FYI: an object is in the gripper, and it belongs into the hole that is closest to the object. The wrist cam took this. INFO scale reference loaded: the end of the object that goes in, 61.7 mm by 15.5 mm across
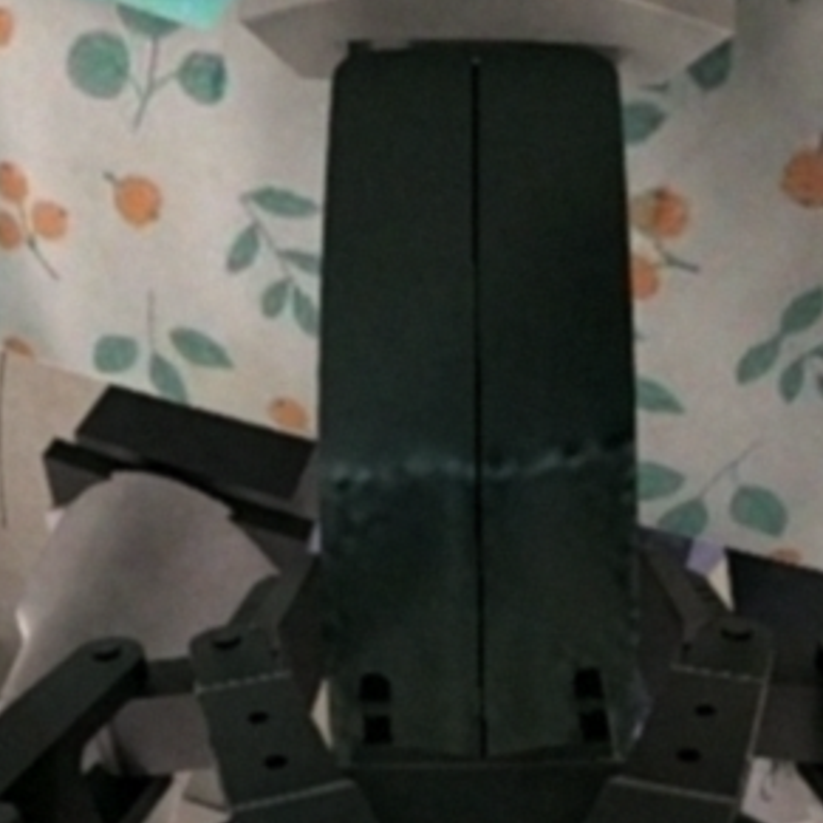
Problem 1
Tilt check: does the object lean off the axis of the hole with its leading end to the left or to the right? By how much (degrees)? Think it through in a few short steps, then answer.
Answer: Leading end at [475, 64]
50 mm back along its center line: [476, 274]
If it were straight, that would be at [472, 281]
The difference has a component of 4.1 px to the right
At about 4.62 px/mm, that's 4.1 / 4.62 = 0.9 mm
Its back end leans asin(0.9 / 50) = 1° that way, so its leading end points to the left
Final answer: Left, 1°
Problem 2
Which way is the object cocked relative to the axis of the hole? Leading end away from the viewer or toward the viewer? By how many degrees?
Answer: Away, 18°
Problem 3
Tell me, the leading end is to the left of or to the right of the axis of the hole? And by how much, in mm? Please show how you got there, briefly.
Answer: Leading end at [475, 64], hole at [484, 49]
Gap along the axis ≈ 3.7 mm
Pushed straight in, it lands at [476, 49]
Its miss has a component of 8.3 px to the left
Scale that way ≈ 4.44 px/mm
Offset = 8.3 / 4.44 = 1.9 mm
Final answer: Left, 1.9 mm
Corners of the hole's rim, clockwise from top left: [333, 41], [636, 47], [618, 66], [346, 60]
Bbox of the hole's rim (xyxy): [333, 41, 636, 66]
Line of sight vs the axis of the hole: 76°
